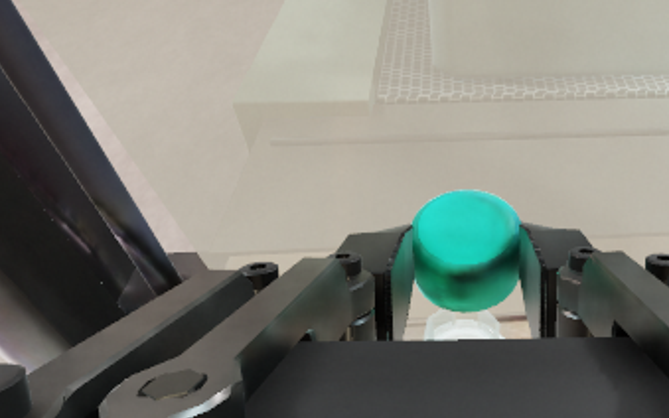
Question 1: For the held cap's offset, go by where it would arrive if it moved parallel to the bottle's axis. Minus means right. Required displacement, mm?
2.2 mm
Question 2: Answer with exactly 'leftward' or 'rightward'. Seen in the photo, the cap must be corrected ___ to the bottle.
leftward
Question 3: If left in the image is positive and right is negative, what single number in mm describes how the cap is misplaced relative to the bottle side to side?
-2.2 mm
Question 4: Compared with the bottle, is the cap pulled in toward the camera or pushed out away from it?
Pushed out
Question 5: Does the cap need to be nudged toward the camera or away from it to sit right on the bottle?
Toward it
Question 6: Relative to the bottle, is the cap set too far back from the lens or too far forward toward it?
Too far back from the lens, 2.7 mm.
